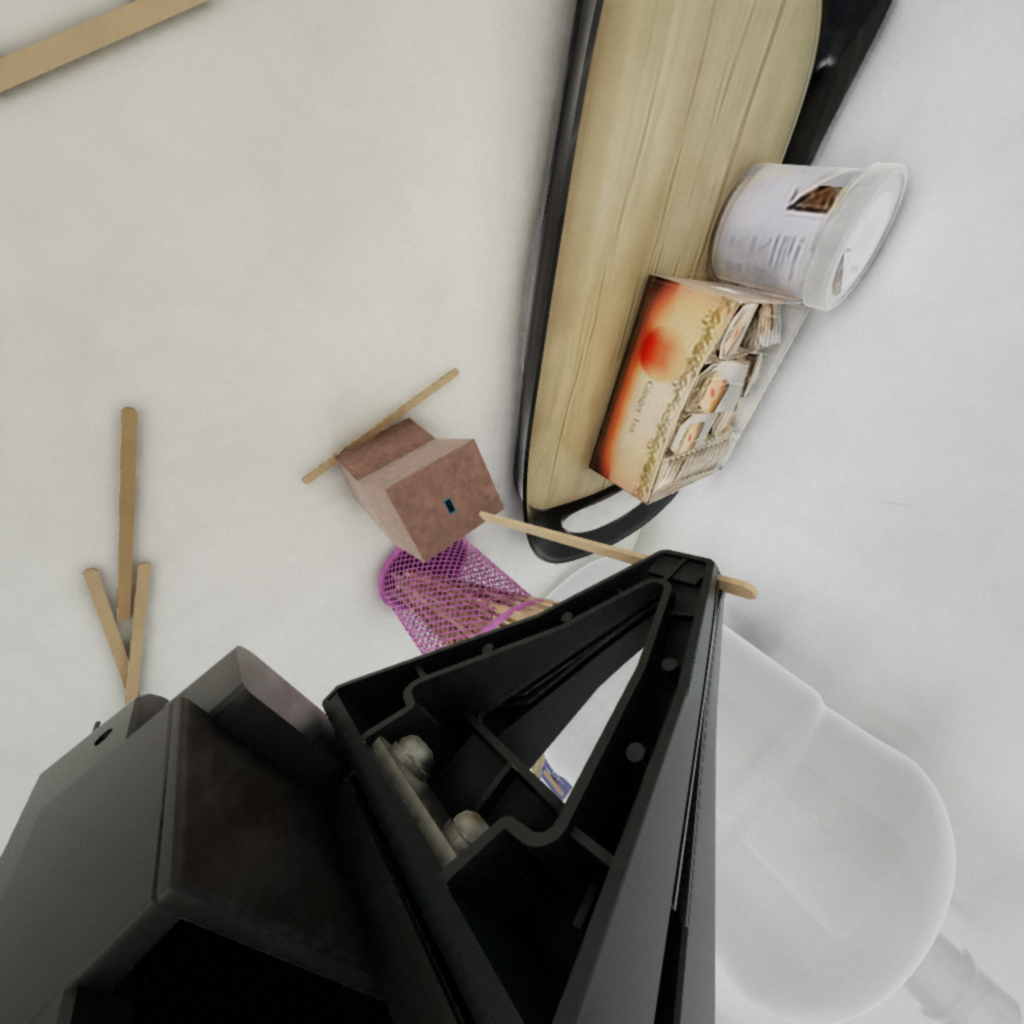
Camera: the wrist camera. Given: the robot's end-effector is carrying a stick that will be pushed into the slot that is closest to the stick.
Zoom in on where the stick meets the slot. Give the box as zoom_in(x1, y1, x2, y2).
zoom_in(420, 460, 540, 580)
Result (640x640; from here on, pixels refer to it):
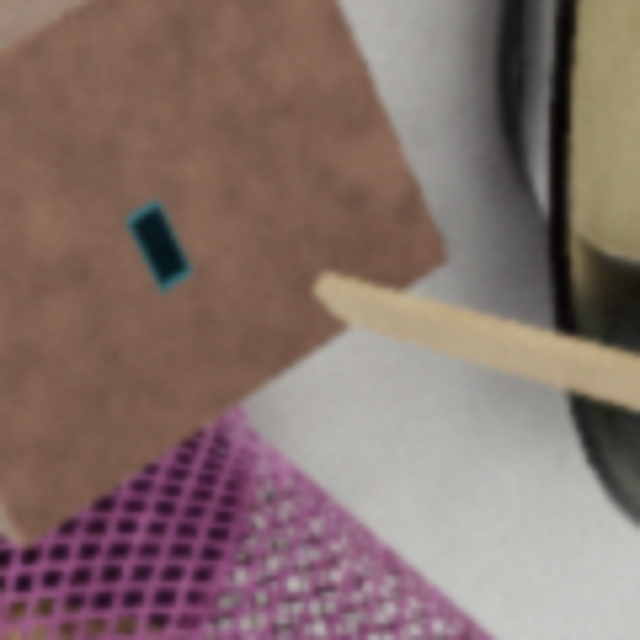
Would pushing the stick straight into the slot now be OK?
Not yet. Twist the stick 16° clockwise, as seen from its rear end. Then push it straight in.
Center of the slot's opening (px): (159, 246)
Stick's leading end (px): (328, 295)
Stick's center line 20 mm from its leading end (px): (475, 337)
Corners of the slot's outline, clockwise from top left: (130, 223), (158, 206), (188, 268), (161, 285)
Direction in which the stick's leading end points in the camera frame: [-0.57, -0.14, 0.81]
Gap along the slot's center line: 29.9 mm
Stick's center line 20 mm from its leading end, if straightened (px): (472, 338)
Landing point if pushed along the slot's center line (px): (156, 244)
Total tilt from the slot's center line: 1°
